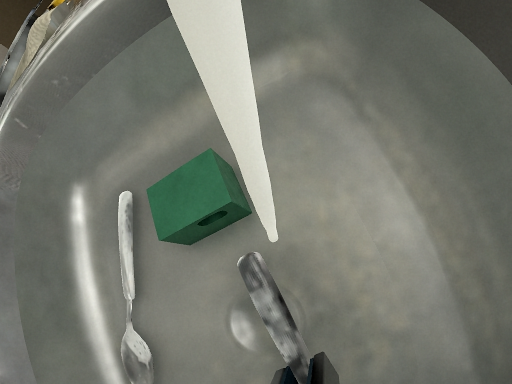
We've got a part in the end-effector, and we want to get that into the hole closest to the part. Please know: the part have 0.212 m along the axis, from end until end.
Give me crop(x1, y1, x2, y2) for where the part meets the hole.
crop(120, 120, 350, 350)
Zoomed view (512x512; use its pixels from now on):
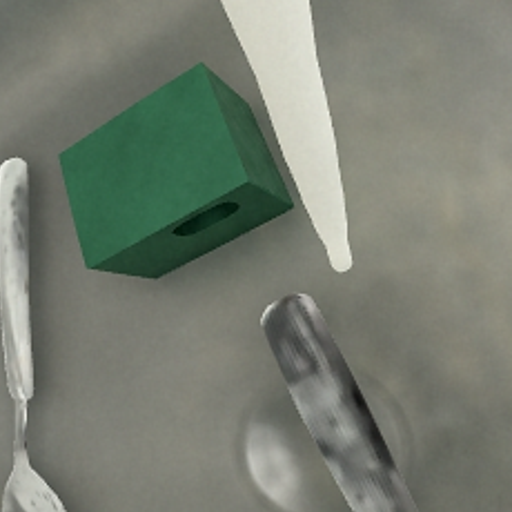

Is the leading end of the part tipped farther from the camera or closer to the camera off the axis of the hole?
Farther

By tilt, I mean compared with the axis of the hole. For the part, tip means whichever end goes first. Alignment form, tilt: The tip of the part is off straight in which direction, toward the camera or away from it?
The tip is off straight by 7° away from the camera.

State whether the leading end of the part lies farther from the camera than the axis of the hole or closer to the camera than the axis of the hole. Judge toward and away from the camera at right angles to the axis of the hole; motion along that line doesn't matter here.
Closer

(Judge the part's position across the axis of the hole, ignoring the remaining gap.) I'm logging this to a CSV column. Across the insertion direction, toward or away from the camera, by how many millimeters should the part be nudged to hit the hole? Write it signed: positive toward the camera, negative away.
-3.8

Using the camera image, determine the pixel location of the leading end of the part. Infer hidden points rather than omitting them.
[281, 300]

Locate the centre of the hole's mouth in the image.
[206, 219]

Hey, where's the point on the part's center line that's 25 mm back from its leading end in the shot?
[321, 384]

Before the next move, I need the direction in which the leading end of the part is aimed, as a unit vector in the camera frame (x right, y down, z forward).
[-0.42, -0.77, 0.48]

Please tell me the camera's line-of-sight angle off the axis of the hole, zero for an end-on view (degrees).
70

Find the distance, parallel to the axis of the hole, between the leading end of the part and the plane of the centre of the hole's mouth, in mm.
30.7 mm

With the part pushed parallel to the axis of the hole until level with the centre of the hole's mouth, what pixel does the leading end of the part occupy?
[240, 201]

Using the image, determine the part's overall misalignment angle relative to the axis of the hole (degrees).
7
